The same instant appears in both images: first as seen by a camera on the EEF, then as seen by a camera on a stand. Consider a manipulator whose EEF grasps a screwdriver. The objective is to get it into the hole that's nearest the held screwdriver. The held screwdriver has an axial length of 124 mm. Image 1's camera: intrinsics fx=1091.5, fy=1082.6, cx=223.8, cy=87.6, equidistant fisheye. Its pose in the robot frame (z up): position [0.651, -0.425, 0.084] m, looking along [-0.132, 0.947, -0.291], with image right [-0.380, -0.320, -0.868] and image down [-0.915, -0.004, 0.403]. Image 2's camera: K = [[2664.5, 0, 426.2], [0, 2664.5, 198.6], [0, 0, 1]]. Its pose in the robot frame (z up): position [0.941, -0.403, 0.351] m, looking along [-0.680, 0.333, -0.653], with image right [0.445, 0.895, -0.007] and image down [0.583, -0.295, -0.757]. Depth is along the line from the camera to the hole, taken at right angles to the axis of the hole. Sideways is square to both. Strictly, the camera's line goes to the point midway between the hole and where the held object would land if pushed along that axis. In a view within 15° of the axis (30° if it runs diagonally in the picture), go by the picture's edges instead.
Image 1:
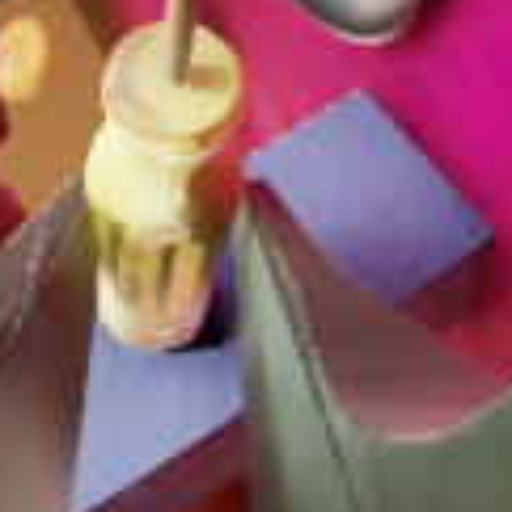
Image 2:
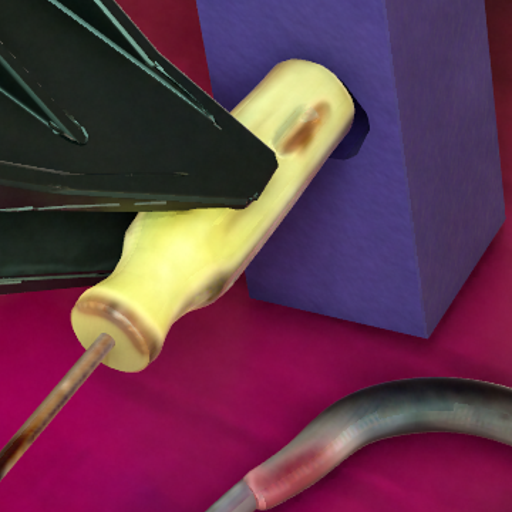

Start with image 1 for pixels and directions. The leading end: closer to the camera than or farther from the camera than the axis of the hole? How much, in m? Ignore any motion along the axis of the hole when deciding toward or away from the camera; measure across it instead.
closer, 0.002 m
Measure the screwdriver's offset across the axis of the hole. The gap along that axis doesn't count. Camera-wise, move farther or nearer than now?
Farther
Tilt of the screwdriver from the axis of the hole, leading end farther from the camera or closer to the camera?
farther
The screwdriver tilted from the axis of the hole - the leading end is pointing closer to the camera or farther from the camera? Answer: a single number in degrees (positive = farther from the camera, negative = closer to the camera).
3
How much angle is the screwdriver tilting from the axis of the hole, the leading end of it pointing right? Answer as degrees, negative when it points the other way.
-5
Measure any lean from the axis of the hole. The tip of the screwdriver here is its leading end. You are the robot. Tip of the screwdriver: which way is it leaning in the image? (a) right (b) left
b
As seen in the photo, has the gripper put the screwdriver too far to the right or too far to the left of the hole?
It has put it too far to the left.
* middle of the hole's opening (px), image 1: (187, 295)
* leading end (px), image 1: (153, 303)
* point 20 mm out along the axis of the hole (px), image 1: (184, 240)
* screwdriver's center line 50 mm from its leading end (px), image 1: (168, 151)
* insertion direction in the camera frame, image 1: [-0.01, 0.58, 0.82]
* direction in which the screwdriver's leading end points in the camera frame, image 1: [-0.09, 0.54, 0.83]
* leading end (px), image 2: (315, 94)
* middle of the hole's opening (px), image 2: (317, 113)
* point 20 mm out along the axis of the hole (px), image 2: (266, 179)
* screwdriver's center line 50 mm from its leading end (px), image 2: (163, 273)
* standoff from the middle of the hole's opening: 0.002 m
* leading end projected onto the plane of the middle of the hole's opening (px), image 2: (319, 89)
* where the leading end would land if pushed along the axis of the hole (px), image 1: (153, 307)
